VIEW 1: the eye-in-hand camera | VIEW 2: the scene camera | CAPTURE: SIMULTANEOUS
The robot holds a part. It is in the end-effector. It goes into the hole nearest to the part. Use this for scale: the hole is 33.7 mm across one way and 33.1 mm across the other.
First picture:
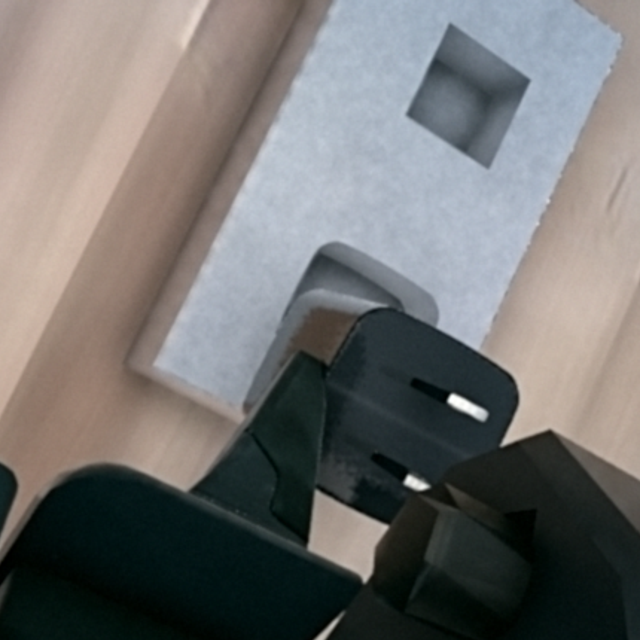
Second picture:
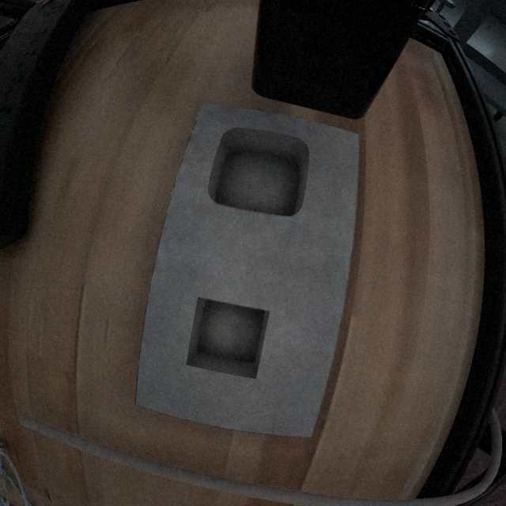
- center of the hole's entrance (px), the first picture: (356, 333)
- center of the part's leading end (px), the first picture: (338, 387)
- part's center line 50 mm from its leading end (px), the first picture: (437, 443)
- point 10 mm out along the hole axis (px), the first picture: (375, 333)
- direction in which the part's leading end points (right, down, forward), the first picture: [-0.25, -0.19, 0.95]
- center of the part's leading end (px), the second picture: (310, 78)
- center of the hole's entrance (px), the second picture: (260, 167)
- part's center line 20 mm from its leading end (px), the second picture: (329, 17)
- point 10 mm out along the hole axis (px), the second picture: (262, 153)
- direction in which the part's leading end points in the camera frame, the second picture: [-0.08, 0.28, 0.96]
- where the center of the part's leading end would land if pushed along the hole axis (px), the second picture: (293, 135)
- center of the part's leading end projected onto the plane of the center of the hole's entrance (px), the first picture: (285, 383)
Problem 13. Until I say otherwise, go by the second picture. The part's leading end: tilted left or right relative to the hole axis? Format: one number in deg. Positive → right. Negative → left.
-1
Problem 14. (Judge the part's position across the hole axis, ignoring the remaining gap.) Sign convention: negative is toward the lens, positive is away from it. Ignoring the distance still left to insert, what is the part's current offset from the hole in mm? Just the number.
17.1
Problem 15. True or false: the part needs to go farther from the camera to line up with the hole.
False
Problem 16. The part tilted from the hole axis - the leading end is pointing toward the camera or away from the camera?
toward
